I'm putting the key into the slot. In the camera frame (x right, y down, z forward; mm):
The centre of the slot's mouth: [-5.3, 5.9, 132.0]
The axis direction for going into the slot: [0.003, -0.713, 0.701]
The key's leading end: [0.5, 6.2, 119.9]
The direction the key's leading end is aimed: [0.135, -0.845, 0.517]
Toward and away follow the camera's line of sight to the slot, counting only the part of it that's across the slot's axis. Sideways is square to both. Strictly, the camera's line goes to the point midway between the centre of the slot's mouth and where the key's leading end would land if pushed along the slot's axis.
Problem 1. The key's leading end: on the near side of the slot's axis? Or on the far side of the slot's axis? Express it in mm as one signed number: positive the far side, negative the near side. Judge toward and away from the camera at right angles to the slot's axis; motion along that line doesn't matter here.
-8.6
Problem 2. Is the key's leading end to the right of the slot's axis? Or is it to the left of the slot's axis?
Right
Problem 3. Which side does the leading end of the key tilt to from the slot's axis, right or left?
Right
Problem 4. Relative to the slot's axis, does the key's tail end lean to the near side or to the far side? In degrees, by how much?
13° to the far side
